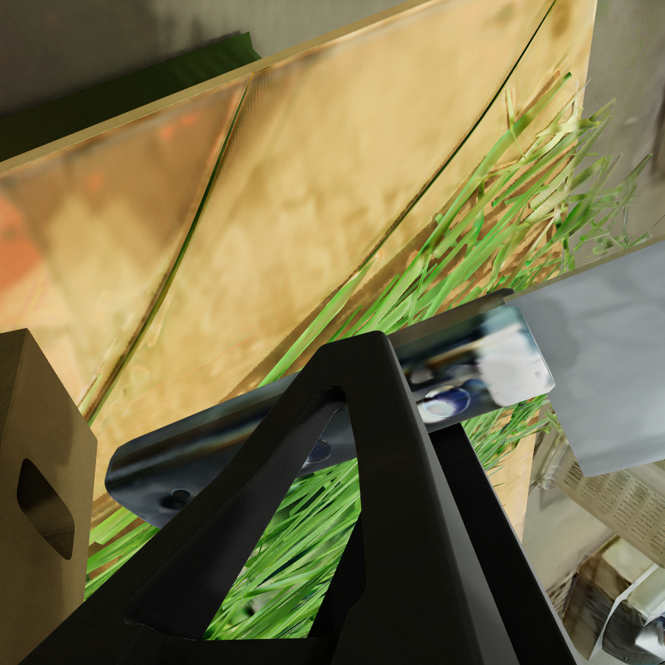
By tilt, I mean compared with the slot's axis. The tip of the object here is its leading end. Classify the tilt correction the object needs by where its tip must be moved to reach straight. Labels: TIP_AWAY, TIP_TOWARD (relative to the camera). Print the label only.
TIP_TOWARD
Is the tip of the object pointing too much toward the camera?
No
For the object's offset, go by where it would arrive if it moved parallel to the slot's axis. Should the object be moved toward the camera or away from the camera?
away from the camera
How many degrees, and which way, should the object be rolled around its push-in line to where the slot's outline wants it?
2° counterclockwise.
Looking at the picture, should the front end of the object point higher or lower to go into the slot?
higher
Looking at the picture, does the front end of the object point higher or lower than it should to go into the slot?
lower
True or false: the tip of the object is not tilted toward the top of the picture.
True
